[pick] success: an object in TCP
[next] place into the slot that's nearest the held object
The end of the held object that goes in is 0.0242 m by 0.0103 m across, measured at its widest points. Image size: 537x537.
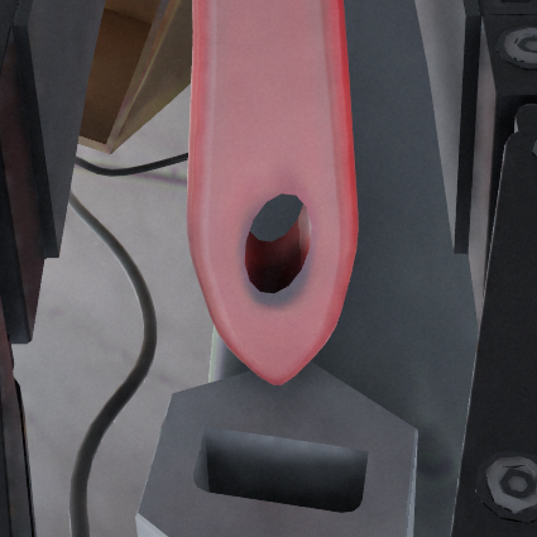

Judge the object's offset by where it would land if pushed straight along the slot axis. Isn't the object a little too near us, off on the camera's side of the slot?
No
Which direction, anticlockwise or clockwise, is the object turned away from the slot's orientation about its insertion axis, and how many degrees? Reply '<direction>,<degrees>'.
anticlockwise,11
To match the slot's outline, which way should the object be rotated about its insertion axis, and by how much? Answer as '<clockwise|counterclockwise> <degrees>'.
clockwise 11
